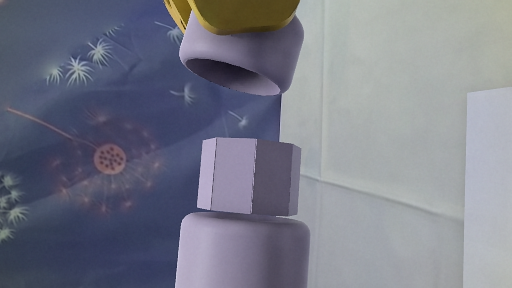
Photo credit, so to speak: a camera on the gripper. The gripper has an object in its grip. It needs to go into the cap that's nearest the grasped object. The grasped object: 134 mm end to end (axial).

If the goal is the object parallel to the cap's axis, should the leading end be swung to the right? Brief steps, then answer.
Leading end at (252, 144)
20 mm back along its center line: (243, 264)
If it were straight, that would be at (220, 259)
The difference has a component of 23.3 px to the right
At about 6.02 px/mm, that's 23.3 / 6.02 = 3.9 mm
Its back end leans asin(3.9 / 20) = 11° that way, so its leading end points to the left
Answer: Yes
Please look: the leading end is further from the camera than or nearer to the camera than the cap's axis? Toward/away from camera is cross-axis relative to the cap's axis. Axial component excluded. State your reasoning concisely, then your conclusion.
Leading end at (252, 144), cap at (233, 78)
Gap along the axis ≈ 11.5 mm
Pushed straight in, it lands at (270, 80)
Its miss has a component of 8.0 px nearer to the camera
Scale that way ≈ 1.39 px/mm
Offset = 8.0 / 1.39 = 5.8 mm
Answer: Nearer
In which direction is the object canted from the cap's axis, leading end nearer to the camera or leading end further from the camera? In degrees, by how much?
1 deg further
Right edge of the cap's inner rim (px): (280, 92)
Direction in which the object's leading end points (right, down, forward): [0.08, -0.99, 0.11]
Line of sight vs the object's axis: 84 deg
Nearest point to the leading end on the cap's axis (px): (215, 137)
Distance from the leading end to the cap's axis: 8.7 mm
